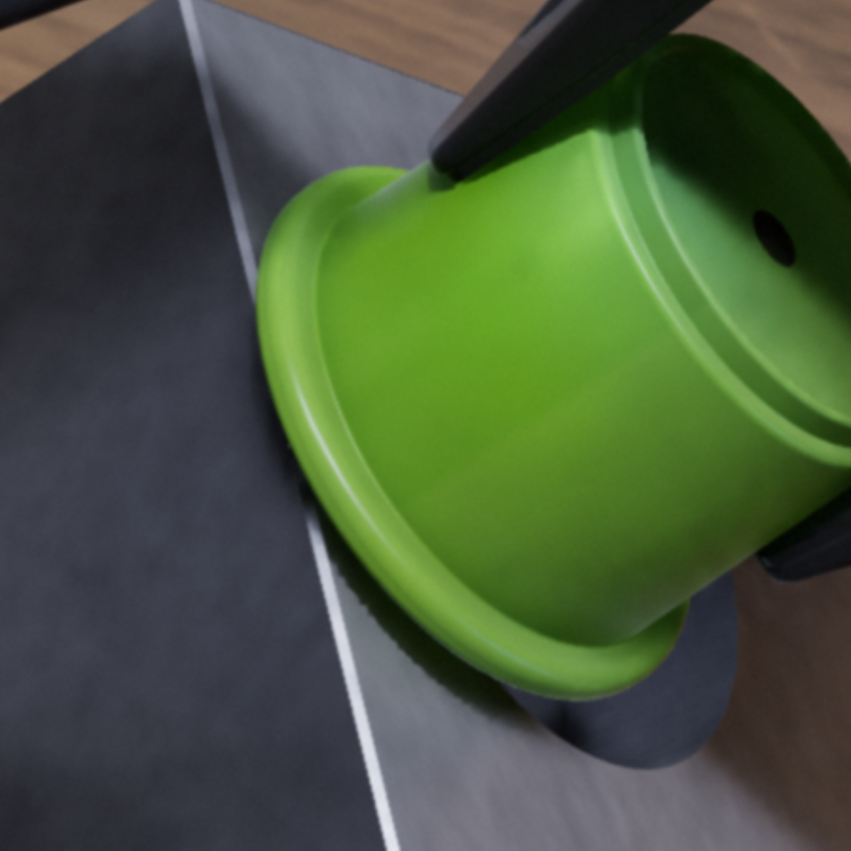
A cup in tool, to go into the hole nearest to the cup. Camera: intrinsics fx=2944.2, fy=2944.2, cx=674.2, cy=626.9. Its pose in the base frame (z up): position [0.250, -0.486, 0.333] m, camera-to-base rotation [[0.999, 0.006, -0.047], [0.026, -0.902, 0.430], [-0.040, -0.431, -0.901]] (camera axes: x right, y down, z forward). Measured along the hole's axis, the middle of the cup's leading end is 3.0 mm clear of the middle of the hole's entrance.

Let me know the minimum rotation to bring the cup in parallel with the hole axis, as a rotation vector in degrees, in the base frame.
[2, 4, -3]

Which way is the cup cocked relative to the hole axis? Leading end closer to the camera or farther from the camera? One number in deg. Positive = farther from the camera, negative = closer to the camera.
1

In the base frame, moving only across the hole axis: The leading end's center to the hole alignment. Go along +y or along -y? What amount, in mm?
2.7 mm +y

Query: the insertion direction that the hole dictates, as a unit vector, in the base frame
[-0.81, -0.13, -0.57]

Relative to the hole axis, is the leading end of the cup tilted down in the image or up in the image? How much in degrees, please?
5° down

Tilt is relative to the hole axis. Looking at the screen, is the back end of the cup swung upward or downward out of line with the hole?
upward

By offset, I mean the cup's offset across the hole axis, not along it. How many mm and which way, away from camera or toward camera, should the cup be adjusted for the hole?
14.2 mm away from the camera.

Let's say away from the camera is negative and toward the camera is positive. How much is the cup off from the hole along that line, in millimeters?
+14.2 mm

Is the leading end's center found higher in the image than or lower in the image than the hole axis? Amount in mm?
8.3 mm higher

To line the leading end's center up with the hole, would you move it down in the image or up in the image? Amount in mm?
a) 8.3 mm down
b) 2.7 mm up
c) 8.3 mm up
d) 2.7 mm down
a

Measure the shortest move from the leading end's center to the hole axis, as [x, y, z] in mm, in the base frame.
[9.0, 2.7, -13.5]

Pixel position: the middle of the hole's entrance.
(565, 496)

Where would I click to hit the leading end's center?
(474, 436)

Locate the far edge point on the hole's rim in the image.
(684, 432)

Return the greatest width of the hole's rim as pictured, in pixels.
580

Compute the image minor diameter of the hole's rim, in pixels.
293

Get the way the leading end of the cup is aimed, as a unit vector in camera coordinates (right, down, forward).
[-0.74, 0.43, 0.51]

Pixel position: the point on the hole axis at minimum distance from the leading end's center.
(590, 484)

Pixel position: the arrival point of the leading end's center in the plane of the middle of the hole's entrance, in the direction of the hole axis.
(448, 450)

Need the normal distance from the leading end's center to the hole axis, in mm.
16.5
